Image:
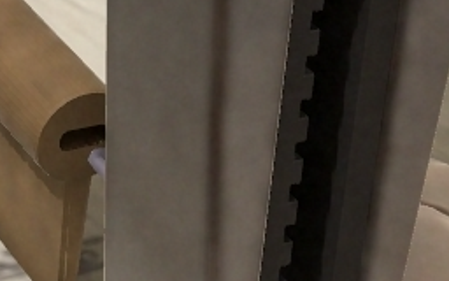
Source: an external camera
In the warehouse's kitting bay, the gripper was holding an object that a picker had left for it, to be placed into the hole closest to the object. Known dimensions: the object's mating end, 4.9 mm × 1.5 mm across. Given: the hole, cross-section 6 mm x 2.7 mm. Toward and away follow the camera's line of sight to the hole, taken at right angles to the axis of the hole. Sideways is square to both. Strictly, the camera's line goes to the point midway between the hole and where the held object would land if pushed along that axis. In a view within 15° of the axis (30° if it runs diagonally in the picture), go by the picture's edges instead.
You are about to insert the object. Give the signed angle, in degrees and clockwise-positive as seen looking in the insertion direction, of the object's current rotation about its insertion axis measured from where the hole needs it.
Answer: +8°

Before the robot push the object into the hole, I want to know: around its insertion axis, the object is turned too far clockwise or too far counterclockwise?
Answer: Too far clockwise

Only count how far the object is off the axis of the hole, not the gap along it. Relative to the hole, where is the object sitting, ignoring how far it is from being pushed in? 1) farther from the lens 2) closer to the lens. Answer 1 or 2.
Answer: 2
